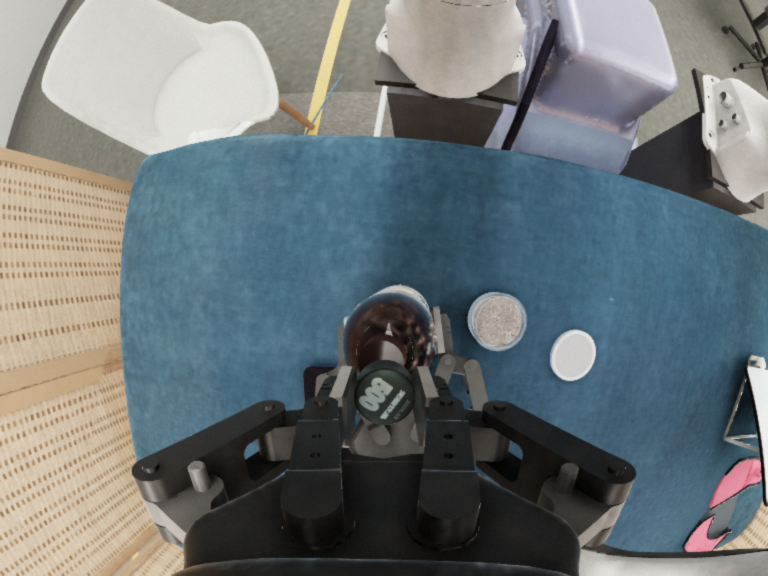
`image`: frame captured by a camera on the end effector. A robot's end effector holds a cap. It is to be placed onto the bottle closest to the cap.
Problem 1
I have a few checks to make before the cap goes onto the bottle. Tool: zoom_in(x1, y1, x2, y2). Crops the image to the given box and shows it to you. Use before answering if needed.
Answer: zoom_in(300, 310, 440, 450)
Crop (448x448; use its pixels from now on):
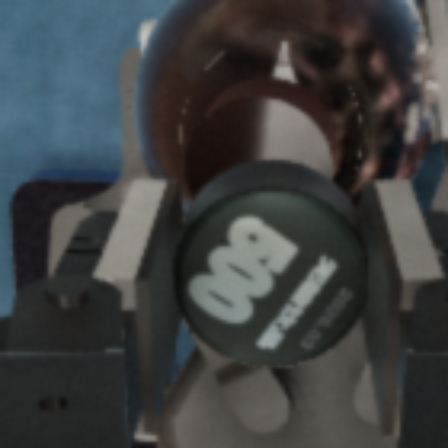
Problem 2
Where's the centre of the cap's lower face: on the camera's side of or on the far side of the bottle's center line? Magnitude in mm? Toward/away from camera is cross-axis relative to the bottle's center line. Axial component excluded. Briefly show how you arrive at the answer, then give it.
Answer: Leading end at x=271, y=245, bottle at x=258, y=169
Gap along the axis ≈ 9.1 mm
Pushed straight on, it lands at x=277, y=226
Its miss has a component of 48.3 px away from the camera
Scale that way ≈ 5.84 px/mm
Offset = 48.3 / 5.84 = 8.3 mm
Final answer: Far side, 8.3 mm
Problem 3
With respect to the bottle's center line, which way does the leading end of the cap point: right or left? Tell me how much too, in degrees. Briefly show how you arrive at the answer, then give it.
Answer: Leading end at x=271, y=245
10 mm back along its center line: x=271, y=268
If it were straight, that would be at x=265, y=268
The difference has a component of 5.9 px right
At about 6.89 px/mm, that's 5.9 / 6.89 = 0.9 mm
Its tail end leans asin(0.9 / 10) = 5° that way, so its leading end points left
Final answer: Left, 5 degrees
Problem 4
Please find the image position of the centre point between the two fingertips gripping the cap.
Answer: x=271, y=258
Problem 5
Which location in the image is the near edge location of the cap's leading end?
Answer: x=299, y=163
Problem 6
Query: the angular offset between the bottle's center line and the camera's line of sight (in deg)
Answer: 17 degrees
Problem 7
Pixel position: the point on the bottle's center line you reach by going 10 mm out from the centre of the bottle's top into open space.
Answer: x=251, y=187
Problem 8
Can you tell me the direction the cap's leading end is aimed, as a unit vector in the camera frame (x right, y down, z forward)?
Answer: [0.01, -0.05, 1.00]
